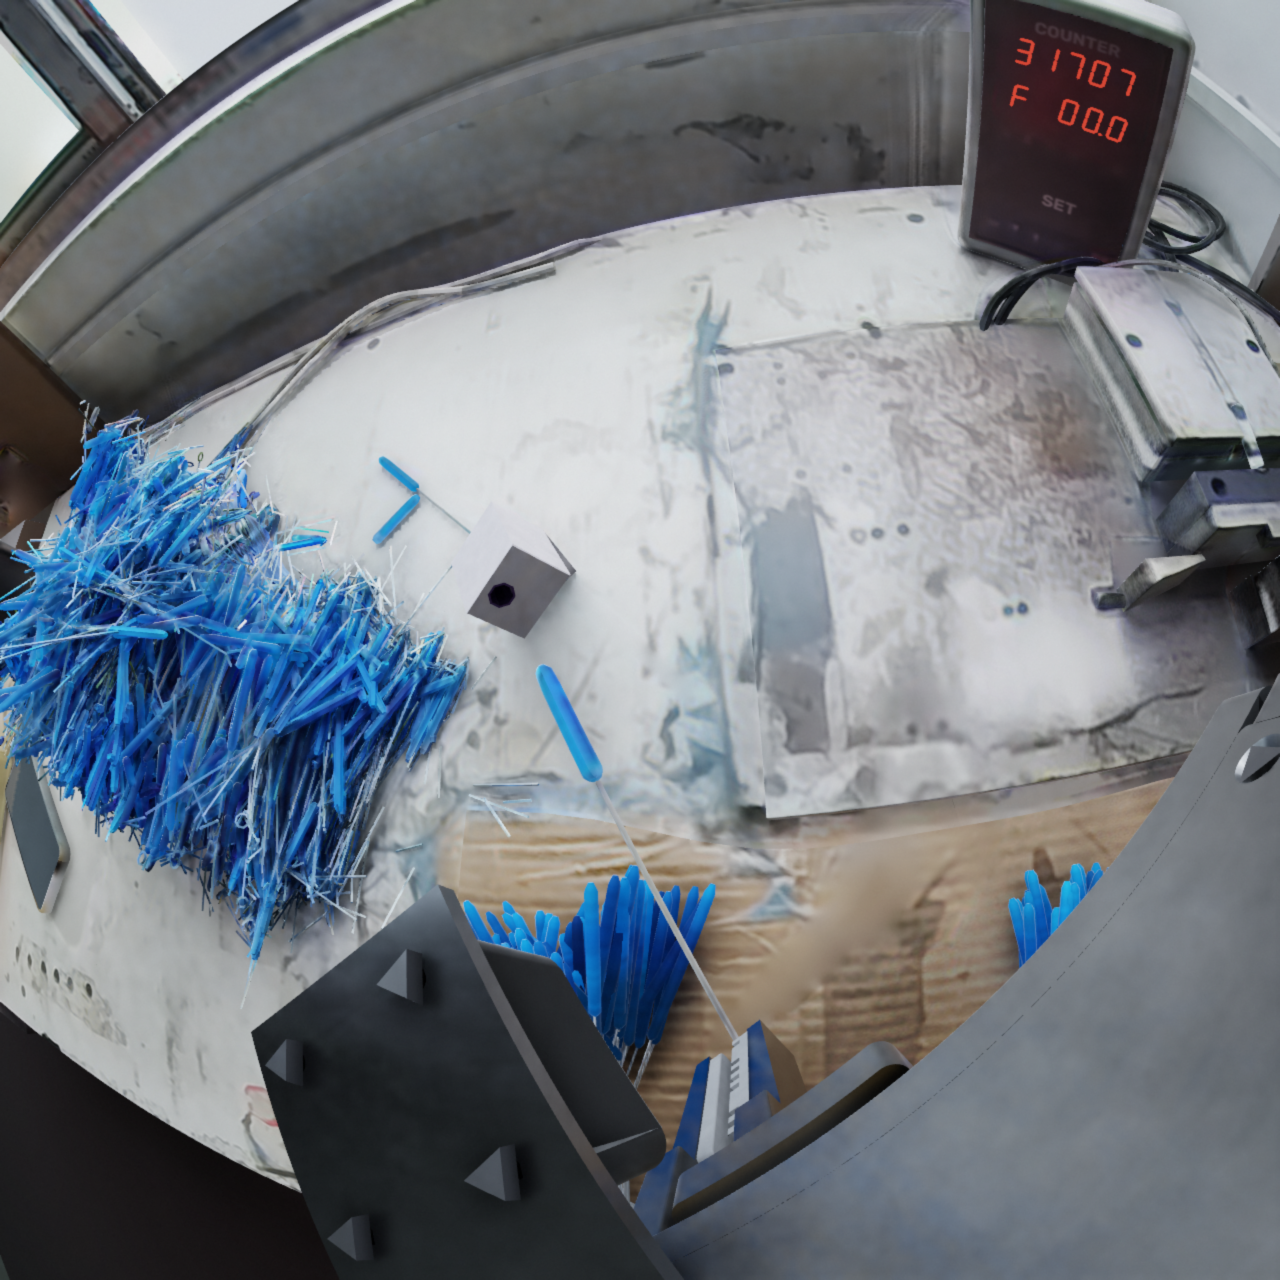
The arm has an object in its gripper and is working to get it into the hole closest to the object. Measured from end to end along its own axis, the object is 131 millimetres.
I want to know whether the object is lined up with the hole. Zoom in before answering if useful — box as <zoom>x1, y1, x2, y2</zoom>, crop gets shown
<zoom>420, 550, 610, 740</zoom>
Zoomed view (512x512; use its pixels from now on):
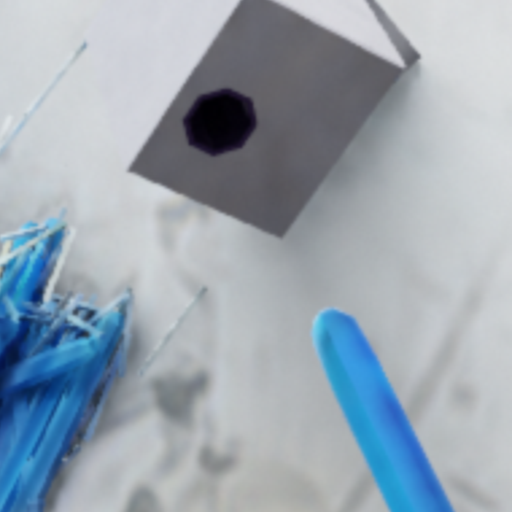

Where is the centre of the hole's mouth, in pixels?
[220, 122]

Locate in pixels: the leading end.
[327, 317]

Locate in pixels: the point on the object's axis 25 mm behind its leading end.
[404, 477]

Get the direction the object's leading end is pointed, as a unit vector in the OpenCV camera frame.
[-0.42, -0.65, 0.63]

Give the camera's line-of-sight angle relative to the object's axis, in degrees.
48°

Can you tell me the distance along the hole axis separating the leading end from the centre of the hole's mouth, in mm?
40 mm

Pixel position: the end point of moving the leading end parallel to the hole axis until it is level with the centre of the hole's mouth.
[250, 141]

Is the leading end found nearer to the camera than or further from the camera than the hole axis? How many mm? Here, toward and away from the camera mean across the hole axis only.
further, 5 mm

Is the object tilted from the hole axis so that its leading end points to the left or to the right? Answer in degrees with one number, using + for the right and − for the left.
-1

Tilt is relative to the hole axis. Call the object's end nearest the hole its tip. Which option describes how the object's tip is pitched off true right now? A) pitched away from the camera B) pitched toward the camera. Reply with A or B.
B
